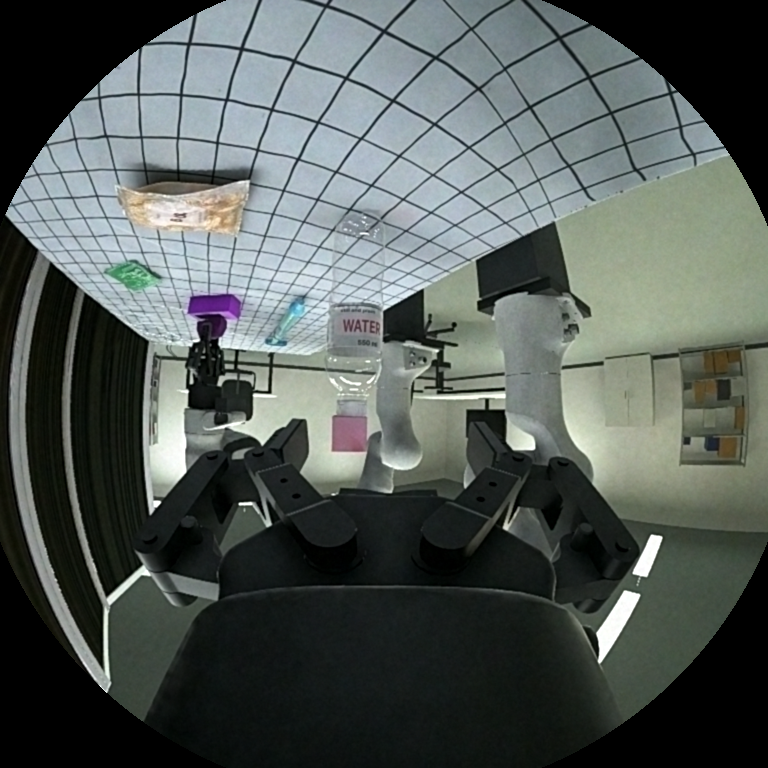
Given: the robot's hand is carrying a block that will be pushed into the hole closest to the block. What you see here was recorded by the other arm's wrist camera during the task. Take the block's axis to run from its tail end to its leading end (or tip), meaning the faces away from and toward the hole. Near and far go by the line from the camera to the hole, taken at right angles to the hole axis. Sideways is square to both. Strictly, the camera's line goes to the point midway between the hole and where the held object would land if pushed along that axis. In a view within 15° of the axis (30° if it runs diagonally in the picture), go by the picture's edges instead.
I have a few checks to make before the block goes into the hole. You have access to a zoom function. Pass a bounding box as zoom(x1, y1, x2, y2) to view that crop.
zoom(170, 280, 270, 380)
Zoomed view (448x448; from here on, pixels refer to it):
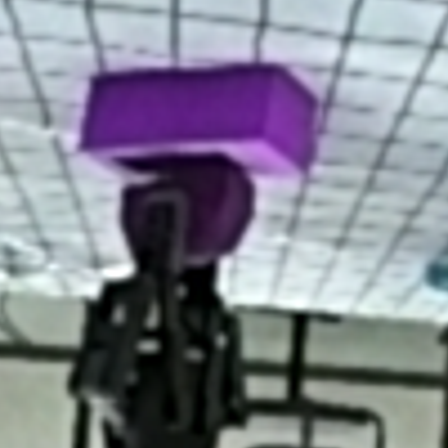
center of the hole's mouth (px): [178, 163]
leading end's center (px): [188, 184]
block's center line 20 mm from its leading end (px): [186, 224]
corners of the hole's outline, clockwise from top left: [106, 156], [221, 150], [251, 171], [139, 176]
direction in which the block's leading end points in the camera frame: [-0.11, -0.99, 0.07]
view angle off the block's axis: 72°
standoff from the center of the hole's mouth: 7.9 mm
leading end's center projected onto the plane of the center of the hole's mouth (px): [190, 167]
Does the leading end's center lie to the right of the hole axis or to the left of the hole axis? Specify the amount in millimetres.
Can't tell exactly from this view: probably between 2.0 mm left and 8.0 mm right. I'd look again from closer, or from another side.
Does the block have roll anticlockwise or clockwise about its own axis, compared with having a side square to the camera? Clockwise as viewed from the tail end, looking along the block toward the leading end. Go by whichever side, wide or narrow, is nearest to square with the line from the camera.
anticlockwise
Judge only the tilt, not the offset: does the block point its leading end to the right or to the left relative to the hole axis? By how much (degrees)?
6° left
